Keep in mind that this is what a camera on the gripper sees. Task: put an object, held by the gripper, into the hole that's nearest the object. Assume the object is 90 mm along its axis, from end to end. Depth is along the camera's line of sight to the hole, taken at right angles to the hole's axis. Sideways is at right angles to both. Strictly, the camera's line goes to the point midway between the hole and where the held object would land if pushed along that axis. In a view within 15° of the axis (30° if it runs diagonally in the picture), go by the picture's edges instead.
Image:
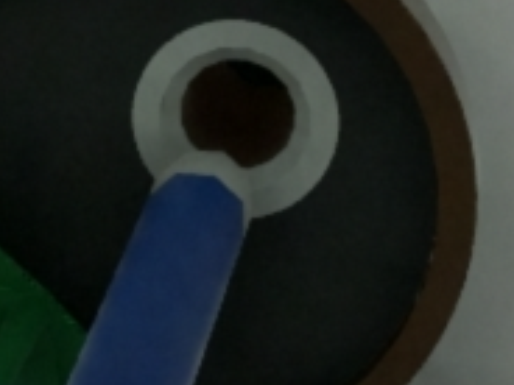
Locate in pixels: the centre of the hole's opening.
(234, 120)

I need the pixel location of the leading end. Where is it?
(208, 185)

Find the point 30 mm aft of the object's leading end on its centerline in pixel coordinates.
(151, 330)

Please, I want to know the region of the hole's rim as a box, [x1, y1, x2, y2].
[164, 52, 305, 187]

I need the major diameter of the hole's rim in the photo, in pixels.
143 px

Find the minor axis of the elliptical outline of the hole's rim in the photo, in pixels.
135 px

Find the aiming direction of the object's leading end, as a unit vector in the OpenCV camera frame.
[0.25, -0.48, 0.84]

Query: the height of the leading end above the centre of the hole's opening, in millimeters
1.3 mm

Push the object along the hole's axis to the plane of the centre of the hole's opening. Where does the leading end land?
(210, 181)

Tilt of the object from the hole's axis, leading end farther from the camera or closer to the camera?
closer

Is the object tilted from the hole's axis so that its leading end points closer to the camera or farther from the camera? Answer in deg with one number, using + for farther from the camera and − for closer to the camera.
-11

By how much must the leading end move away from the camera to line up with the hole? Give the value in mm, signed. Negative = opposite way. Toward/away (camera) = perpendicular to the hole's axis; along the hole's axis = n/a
-7.3
